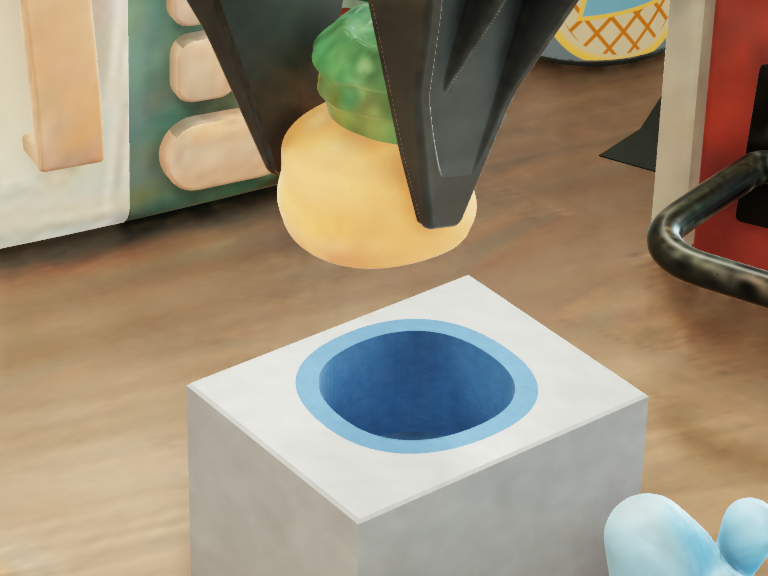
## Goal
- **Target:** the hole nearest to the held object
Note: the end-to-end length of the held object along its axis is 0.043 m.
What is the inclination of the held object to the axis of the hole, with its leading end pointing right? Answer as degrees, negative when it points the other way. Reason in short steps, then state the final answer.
Leading end at (374, 223)
30 mm back along its center line: (381, 87)
If it were straight, that would be at (377, 88)
The difference has a component of 3.8 px right
At about 5.24 px/mm, that's 3.8 / 5.24 = 0.7 mm
Its upper end leans asin(0.7 / 30) = 1° that way, so its leading end points left
Final answer: -1
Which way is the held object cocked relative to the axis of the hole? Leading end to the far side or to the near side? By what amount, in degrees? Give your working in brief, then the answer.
Leading end at (374, 223)
30 mm back along its center line: (381, 87)
If it were straight, that would be at (377, 88)
The difference has a component of 1.0 px to the far side
At about 2.42 px/mm, that's 1.0 / 2.42 = 0.4 mm
Its upper end leans asin(0.4 / 30) = 1° that way, so its leading end points to the near side
Final answer: near side, 1 deg
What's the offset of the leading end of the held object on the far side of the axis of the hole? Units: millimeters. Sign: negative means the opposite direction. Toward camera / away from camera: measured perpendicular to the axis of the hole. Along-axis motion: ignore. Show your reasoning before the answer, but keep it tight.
Leading end at (374, 223), hole at (416, 384)
Gap along the axis ≈ 39.8 mm
Pushed straight in, it lands at (371, 391)
Its miss has a component of 8.8 px to the near side
Scale that way ≈ 2.71 px/mm
Offset = 8.8 / 2.71 = 3.2 mm
Final answer: -3.2
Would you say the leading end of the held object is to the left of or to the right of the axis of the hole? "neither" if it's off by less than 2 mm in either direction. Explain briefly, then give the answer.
Leading end at (374, 223), hole at (416, 384)
Gap along the axis ≈ 39.8 mm
Pushed straight in, it lands at (371, 391)
Its miss has a component of 44.5 px left
Scale that way ≈ 4.88 px/mm
Offset = 44.5 / 4.88 = 9.1 mm
Final answer: left
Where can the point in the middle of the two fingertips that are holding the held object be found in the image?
(365, 199)
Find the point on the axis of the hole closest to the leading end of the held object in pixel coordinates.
(421, 216)
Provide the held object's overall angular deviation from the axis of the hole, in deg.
2 deg
